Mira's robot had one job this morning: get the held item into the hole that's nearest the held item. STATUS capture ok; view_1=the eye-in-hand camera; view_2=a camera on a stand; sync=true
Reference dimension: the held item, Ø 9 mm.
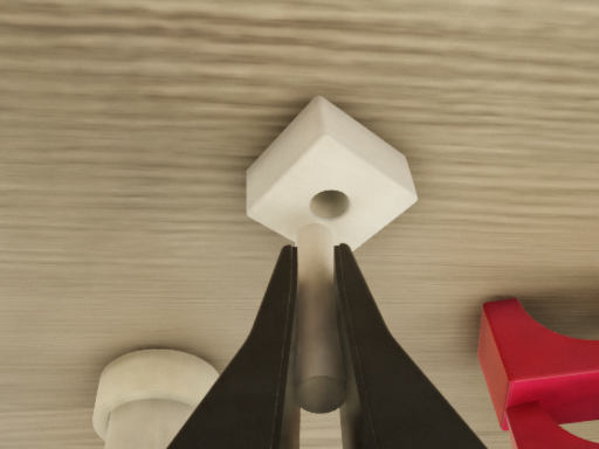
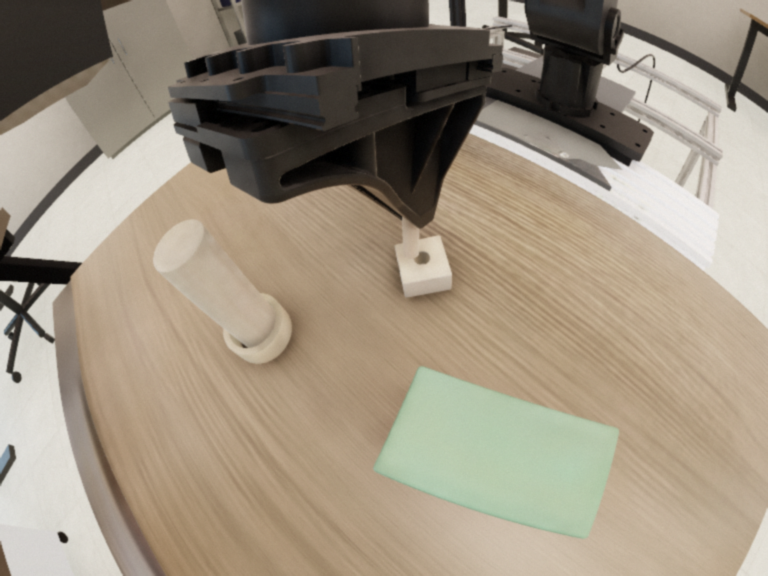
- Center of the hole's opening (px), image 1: [329, 206]
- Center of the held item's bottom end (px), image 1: [314, 239]
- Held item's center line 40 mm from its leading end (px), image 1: [319, 359]
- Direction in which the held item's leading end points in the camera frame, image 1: [0.00, -0.52, 0.85]
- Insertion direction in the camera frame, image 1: [-0.06, -0.69, 0.72]
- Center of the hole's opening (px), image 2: [421, 257]
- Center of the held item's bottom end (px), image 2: [410, 253]
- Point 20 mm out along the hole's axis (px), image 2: [419, 235]
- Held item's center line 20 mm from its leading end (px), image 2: [410, 225]
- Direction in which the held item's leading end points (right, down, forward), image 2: [0.05, 0.68, 0.74]
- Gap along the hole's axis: 5.8 mm
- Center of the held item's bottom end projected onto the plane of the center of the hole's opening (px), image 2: [411, 259]
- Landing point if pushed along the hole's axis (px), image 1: [312, 221]

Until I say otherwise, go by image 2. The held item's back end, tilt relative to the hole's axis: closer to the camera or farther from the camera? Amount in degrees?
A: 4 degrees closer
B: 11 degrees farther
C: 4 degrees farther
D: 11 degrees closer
B

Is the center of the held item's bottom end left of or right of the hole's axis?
Left

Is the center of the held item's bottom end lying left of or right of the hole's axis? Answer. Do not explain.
Left

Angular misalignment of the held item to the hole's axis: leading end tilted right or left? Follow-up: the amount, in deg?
Left, 6 degrees

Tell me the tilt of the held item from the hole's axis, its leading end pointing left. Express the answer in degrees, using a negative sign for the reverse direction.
6

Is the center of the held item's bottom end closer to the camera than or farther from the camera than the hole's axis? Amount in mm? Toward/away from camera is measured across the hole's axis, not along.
Closer, 0.6 mm

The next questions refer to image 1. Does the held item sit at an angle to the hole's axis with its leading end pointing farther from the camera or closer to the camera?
Farther

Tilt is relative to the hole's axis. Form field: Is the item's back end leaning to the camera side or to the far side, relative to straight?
The back end leans 12° to the camera side.

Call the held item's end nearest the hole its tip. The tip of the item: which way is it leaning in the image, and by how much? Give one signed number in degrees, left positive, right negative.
-2°

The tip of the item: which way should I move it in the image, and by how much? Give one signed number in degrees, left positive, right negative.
2°
